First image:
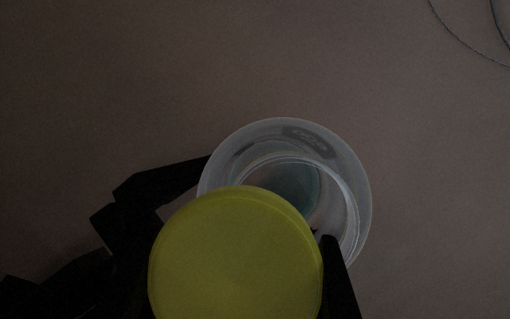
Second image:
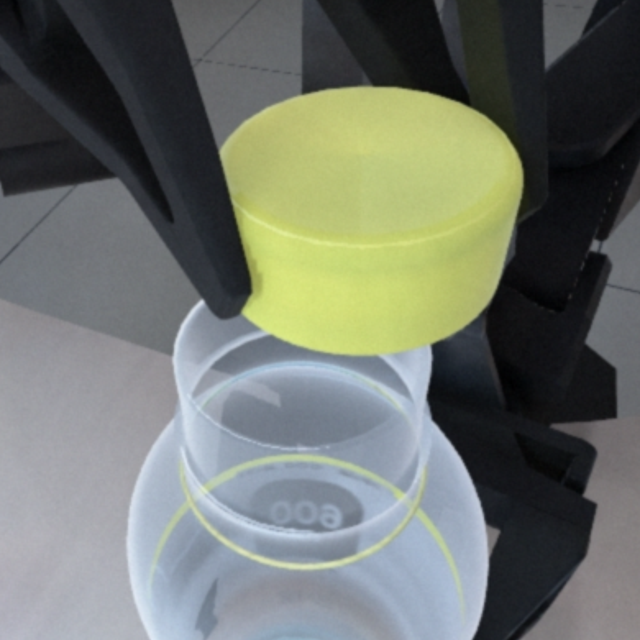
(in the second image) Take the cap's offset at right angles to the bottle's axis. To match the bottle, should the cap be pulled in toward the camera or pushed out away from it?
Pulled in

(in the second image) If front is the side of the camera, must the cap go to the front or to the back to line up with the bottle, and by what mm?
To the front, 15.7 mm.

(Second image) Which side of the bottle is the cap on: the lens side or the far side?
the far side

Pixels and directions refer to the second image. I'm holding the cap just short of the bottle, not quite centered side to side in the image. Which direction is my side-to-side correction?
Leftward.

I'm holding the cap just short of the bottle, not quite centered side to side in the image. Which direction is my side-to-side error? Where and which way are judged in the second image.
Rightward.

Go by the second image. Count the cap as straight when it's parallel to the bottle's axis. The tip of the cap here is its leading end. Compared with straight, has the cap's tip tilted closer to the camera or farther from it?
Closer to the camera.

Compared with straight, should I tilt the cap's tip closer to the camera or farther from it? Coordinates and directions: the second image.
Farther from the camera.

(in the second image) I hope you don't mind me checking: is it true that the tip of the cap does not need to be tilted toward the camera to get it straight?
Yes
